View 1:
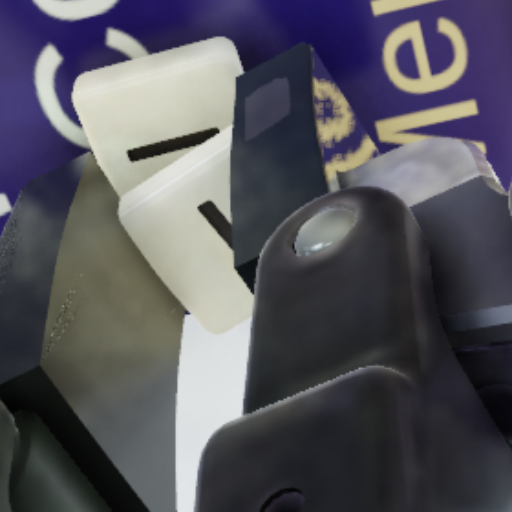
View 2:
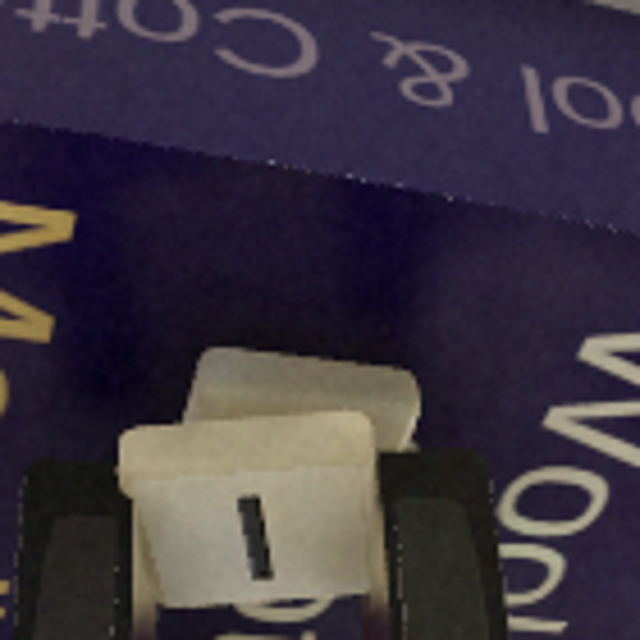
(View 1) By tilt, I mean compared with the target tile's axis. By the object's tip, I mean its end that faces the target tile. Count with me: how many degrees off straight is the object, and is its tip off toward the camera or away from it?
5 degrees, away from the camera.

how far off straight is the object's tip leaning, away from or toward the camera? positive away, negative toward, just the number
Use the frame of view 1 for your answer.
+5°

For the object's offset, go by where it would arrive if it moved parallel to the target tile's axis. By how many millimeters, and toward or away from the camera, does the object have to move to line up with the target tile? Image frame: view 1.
4.1 mm toward the camera.

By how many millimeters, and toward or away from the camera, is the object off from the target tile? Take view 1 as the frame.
4.1 mm away from the camera.

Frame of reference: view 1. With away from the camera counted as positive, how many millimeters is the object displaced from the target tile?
4.1 mm

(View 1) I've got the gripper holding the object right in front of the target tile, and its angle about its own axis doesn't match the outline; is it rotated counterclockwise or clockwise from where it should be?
It's rotated 19° counterclockwise from where it should be.

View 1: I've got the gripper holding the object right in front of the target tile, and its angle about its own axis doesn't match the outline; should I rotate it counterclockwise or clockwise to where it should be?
Rotate it 19° clockwise.

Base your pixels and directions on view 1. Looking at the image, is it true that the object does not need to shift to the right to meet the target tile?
Yes

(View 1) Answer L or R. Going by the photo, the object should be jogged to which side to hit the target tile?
L

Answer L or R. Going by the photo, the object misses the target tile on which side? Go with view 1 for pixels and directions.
R
